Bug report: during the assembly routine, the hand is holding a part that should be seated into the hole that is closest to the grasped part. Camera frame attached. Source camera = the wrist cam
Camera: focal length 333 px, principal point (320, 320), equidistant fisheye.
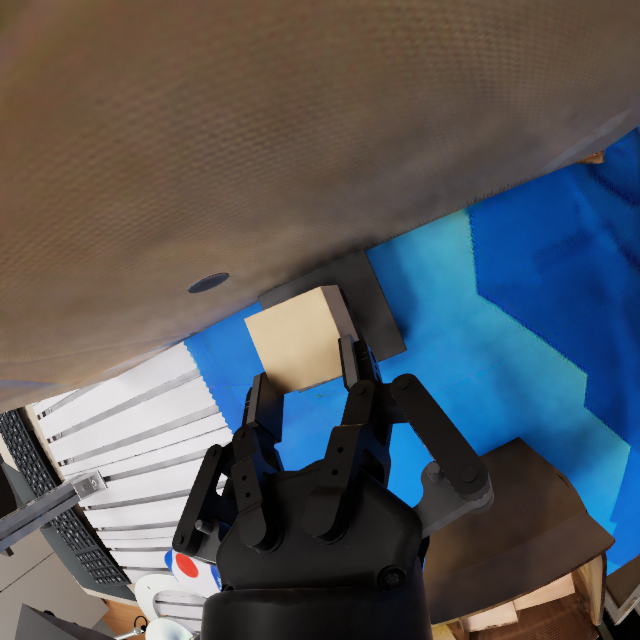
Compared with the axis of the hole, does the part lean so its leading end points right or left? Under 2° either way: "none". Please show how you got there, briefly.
Leading end at (318, 331)
30 mm back along its center line: (306, 338)
If it were straight, that would be at (309, 336)
The difference has a component of 3.2 px left
At about 1.64 px/mm, that's 3.2 / 1.64 = 2.0 mm
Its back end leans asin(2.0 / 30) = 4° that way, so its leading end points right
=> right
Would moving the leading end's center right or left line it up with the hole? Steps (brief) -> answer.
Leading end at (318, 331), hole at (324, 332)
Gap along the axis ≈ 19.0 mm
Pushed straight in, it lands at (322, 328)
Its miss has a component of 2.2 px left
Scale that way ≈ 1.33 px/mm
Offset = 2.2 / 1.33 = 1.7 mm
=> right
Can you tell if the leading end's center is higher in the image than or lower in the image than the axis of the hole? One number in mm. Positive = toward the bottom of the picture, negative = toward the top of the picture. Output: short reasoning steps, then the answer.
Leading end at (318, 331), hole at (324, 332)
Gap along the axis ≈ 19.0 mm
Pushed straight in, it lands at (322, 328)
Its miss has a component of 4.4 px toward the top of the picture
Scale that way ≈ 1.34 px/mm
Offset = 4.4 / 1.34 = 3.3 mm
=> -3.3
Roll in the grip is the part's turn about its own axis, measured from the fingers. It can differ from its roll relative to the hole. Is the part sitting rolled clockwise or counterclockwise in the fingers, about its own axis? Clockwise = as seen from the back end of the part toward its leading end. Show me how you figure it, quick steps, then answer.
Across its leading end, its midline runs from (304, 298) to (331, 363)
Square in the fingers, that would run from (302, 299) to (333, 363)
So it's rolled about 4° clockwise
=> clockwise
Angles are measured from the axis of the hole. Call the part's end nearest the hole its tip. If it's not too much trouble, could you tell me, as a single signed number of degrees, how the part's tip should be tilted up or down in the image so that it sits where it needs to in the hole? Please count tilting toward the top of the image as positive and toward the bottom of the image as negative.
-2°
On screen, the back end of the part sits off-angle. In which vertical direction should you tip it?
Up
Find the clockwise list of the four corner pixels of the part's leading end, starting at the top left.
(274, 311), (337, 284), (363, 352), (300, 374)
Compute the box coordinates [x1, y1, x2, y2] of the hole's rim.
[281, 288, 369, 375]
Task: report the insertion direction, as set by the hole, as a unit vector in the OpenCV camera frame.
[0.17, -0.07, 0.98]
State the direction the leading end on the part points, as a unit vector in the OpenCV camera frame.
[0.23, -0.12, 0.97]
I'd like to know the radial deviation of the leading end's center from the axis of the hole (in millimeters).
3.7
